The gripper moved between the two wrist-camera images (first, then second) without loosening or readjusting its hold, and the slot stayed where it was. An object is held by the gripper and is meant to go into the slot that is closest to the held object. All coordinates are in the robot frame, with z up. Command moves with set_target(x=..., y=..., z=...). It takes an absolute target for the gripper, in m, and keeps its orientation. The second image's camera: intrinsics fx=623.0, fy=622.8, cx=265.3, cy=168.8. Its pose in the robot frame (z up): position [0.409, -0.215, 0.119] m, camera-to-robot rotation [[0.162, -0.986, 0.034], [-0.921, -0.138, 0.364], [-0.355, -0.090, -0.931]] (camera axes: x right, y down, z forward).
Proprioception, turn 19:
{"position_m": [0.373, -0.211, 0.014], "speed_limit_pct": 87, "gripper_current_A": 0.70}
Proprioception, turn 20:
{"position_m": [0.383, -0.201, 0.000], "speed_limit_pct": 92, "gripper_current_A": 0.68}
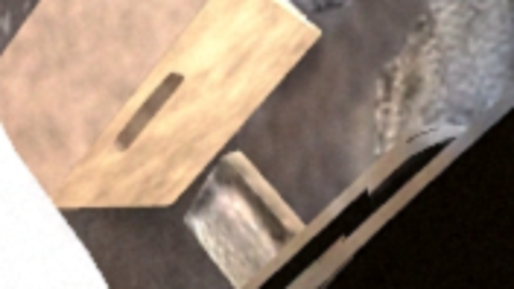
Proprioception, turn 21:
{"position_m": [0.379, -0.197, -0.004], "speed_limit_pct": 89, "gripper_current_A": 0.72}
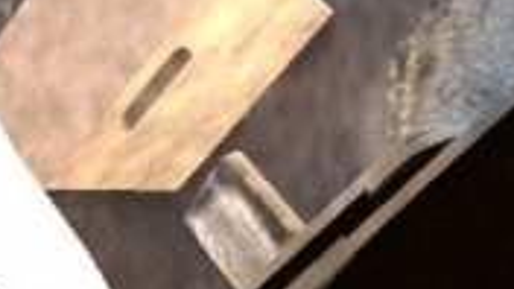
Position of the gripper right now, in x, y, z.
[0.379, -0.197, -0.004]
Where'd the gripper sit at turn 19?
[0.373, -0.211, 0.014]
